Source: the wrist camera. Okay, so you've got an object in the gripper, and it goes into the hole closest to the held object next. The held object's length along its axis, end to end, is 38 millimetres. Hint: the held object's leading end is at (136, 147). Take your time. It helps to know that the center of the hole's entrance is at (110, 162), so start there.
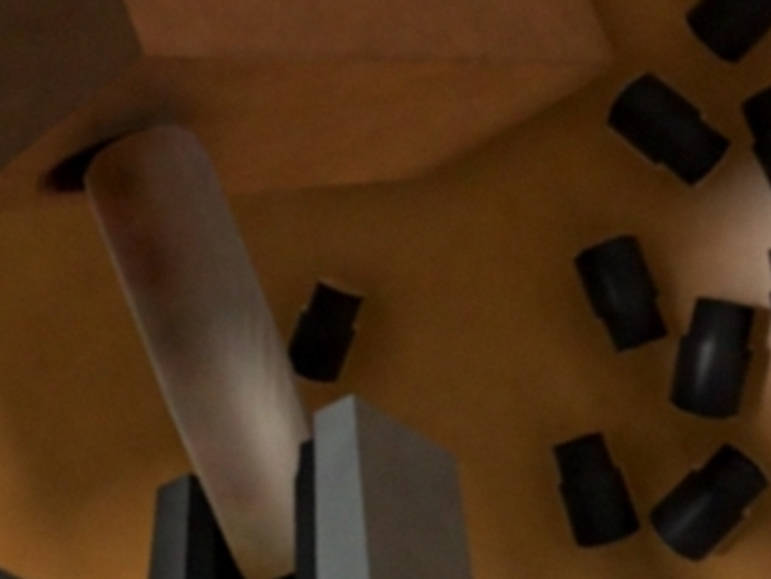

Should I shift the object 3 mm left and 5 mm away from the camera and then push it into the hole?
Yes. It's already straight, so go ahead.

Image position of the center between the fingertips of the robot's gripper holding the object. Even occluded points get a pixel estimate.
(304, 482)

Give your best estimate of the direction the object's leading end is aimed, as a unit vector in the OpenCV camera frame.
[-0.37, -0.92, 0.14]

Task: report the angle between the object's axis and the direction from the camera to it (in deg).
73°

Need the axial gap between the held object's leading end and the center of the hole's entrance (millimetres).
1 mm

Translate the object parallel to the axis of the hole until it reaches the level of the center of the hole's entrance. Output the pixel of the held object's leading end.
(132, 136)

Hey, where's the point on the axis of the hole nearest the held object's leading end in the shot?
(114, 173)
